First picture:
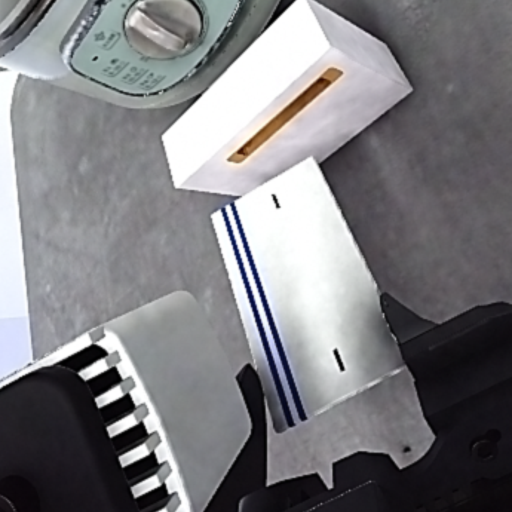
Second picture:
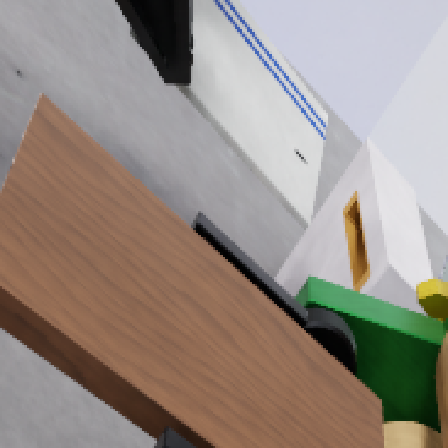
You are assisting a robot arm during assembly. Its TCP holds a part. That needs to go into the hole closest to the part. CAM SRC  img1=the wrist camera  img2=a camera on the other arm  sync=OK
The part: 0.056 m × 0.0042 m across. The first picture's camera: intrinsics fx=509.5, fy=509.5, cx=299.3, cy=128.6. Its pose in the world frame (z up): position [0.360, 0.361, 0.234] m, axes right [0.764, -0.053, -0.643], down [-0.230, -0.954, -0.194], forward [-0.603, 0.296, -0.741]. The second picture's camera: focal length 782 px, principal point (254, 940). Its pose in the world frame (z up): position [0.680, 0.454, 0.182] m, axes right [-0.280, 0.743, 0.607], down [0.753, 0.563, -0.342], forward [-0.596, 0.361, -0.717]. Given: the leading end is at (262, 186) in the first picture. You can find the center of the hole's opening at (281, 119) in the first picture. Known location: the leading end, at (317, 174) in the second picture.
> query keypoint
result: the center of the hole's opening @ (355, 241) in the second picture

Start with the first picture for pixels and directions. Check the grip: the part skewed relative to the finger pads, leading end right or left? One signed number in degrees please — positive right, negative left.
-1

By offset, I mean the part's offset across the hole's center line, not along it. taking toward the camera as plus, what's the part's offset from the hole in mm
-12.8 mm

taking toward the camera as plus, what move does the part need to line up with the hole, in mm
+12.8 mm

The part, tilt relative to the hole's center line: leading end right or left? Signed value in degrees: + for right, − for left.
-1

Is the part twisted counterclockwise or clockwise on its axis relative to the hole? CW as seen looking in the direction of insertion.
Clockwise

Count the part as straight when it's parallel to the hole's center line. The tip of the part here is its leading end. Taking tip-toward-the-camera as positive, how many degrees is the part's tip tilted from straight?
-7 degrees

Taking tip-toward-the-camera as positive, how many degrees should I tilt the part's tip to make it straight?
7 degrees
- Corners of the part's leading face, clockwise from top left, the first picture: (211, 213), (310, 155), (313, 159), (216, 216)
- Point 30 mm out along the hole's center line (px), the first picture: (303, 172)
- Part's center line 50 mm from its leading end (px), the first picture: (299, 282)
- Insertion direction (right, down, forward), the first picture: [-0.34, -0.79, 0.50]
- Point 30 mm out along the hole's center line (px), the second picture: (306, 191)
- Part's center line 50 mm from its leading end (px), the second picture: (235, 75)
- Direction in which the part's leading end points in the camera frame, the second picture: [0.73, 0.17, 0.66]
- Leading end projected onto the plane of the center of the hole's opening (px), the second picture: (353, 211)
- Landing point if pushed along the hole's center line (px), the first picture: (248, 146)
